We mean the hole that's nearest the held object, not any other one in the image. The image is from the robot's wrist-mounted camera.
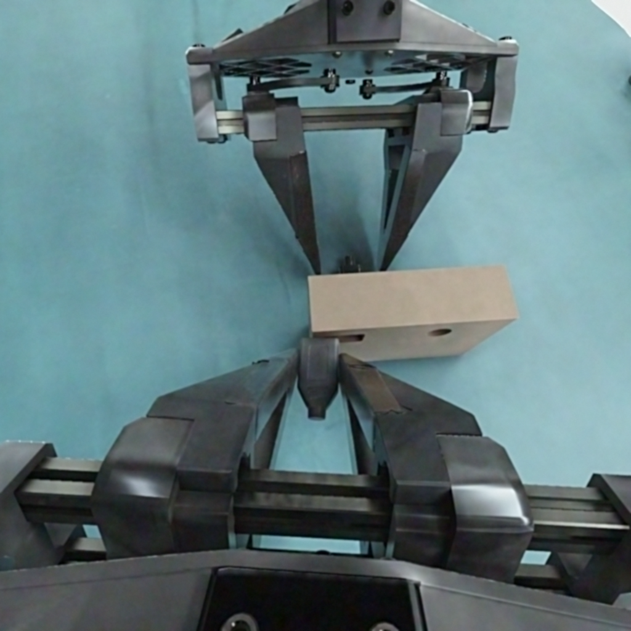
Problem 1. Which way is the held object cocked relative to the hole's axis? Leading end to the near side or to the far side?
Far side
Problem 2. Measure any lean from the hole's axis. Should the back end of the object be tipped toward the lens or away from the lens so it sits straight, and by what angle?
Away from the lens, 7°
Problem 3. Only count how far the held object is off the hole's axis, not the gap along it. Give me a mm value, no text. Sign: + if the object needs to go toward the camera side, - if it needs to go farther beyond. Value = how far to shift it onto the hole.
-4.4
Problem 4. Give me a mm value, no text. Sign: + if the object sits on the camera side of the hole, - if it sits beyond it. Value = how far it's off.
4.4
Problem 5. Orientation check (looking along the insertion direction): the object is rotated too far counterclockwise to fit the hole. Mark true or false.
True
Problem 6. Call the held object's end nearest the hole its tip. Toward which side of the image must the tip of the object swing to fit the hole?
Left
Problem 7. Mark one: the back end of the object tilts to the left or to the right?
left
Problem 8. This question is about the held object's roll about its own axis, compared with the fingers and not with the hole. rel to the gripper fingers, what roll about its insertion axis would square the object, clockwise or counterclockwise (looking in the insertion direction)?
clockwise
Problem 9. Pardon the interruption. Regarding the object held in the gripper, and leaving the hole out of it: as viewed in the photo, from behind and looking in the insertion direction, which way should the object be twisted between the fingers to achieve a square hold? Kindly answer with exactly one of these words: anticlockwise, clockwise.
clockwise
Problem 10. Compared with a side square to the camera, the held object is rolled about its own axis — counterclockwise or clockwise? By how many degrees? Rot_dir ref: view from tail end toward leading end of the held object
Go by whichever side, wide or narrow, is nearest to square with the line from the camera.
Counterclockwise, 6 degrees
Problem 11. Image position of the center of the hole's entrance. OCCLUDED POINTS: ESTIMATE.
(343, 339)
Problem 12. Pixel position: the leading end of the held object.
(320, 341)
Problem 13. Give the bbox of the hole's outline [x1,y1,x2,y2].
[322, 333, 365, 343]
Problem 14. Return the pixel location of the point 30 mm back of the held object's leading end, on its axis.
(317, 406)
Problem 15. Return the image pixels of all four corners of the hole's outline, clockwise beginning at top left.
(323, 336), (365, 333), (362, 341), (322, 343)
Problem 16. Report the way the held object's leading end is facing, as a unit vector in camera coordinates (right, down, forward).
[0.05, -0.89, 0.46]
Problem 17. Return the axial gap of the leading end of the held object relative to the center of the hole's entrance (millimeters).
1.3 mm
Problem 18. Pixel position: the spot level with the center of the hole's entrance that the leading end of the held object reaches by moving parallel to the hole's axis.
(319, 338)
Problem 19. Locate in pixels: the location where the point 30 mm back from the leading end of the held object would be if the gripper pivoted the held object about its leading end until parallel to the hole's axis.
(325, 408)
